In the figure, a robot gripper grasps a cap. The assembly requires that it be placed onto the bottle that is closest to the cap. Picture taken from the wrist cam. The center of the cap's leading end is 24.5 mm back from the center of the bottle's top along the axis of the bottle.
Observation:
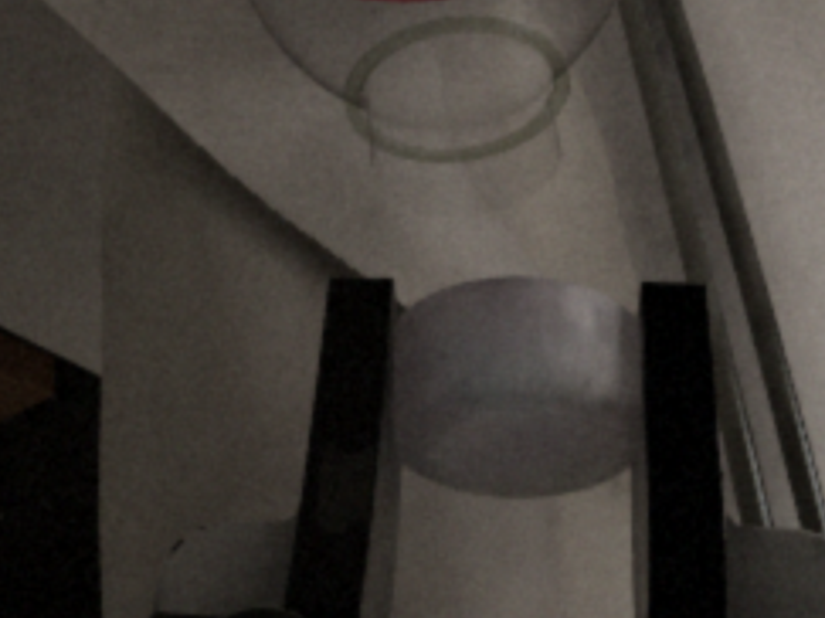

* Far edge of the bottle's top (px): [475, 216]
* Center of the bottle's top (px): [467, 165]
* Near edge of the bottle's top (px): [458, 106]
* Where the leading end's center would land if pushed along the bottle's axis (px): [490, 165]

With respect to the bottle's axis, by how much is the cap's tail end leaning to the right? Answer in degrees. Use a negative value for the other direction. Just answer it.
-7.9

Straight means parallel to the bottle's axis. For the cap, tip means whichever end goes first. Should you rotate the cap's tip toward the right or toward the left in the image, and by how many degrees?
Toward the left, 7.9°
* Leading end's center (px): [518, 349]

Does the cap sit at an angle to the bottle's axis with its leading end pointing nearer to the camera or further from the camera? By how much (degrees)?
Further, 5.6°

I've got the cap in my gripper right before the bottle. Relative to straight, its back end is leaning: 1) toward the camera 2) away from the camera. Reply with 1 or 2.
1
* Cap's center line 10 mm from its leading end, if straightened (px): [530, 434]
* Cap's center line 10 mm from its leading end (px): [517, 431]
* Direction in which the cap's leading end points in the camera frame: [0.03, -0.80, 0.61]
